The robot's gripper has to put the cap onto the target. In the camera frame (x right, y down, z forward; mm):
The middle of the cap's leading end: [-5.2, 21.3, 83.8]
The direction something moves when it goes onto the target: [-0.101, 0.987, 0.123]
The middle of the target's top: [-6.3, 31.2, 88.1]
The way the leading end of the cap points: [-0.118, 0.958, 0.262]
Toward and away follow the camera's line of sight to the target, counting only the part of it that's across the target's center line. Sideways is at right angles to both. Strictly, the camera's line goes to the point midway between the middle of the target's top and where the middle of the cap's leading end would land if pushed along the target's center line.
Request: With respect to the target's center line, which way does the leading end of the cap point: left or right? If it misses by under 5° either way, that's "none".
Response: none
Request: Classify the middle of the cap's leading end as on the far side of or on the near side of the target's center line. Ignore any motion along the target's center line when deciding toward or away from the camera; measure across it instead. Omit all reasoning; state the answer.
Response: near side
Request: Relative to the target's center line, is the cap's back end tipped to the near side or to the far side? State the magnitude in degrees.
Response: 8° to the near side
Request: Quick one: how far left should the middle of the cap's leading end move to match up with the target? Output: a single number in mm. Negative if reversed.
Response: -0.1
